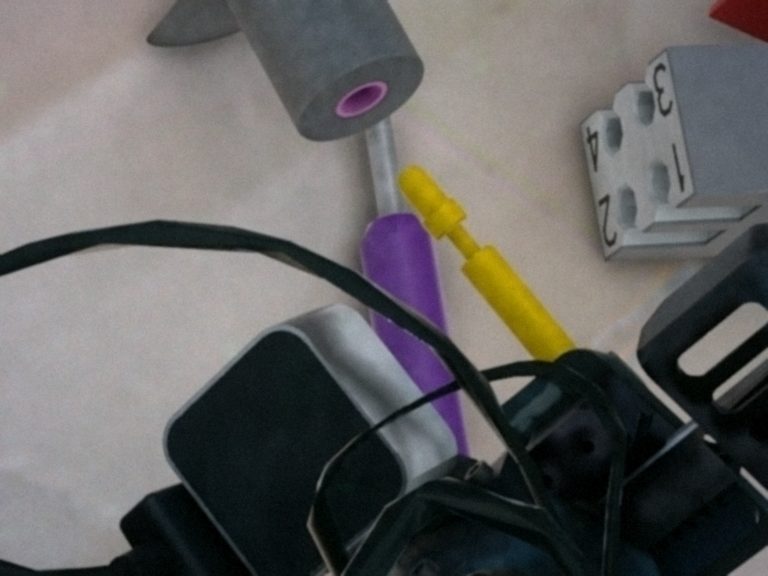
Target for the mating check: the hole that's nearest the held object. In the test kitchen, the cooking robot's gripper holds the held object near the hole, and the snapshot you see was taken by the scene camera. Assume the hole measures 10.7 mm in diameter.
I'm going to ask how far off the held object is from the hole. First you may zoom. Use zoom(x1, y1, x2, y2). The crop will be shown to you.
zoom(250, 40, 550, 340)
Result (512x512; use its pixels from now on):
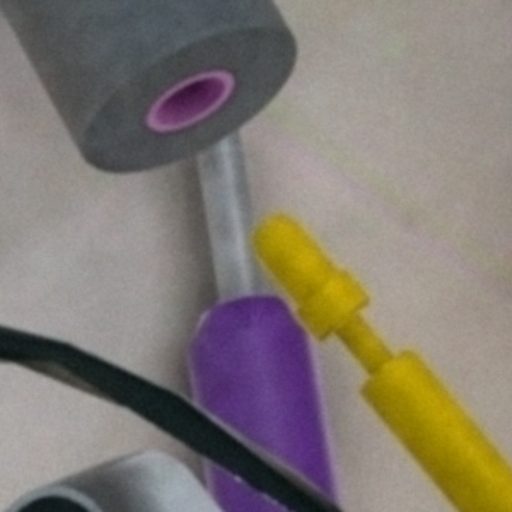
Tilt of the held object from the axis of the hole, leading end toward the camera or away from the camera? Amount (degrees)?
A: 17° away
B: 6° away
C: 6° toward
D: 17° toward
D
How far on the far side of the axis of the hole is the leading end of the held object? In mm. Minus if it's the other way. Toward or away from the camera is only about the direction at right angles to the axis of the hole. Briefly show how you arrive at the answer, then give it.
Leading end at x=264, y=223, hole at x=190, y=101
Gap along the axis ≈ 20.6 mm
Pushed straight in, it lands at x=196, y=103
Its miss has a component of 4.9 px away from the camera
Scale that way ≈ 3.04 px/mm
Offset = 4.9 / 3.04 = 1.6 mm
Final answer: 1.6
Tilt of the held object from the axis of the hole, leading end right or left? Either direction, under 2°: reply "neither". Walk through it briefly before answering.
Leading end at x=264, y=223
30 mm back along its center line: x=404, y=393
If it were straight, that would be at x=365, y=404
The difference has a component of 39.8 px right
At about 7.43 px/mm, that's 39.8 / 7.43 = 5.4 mm
Its rear end leans asin(5.4 / 30) = 10° that way, so its leading end points left
Final answer: left
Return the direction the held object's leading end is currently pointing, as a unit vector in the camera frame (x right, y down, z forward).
[-0.63, -0.77, 0.07]
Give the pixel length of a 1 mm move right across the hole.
7.3
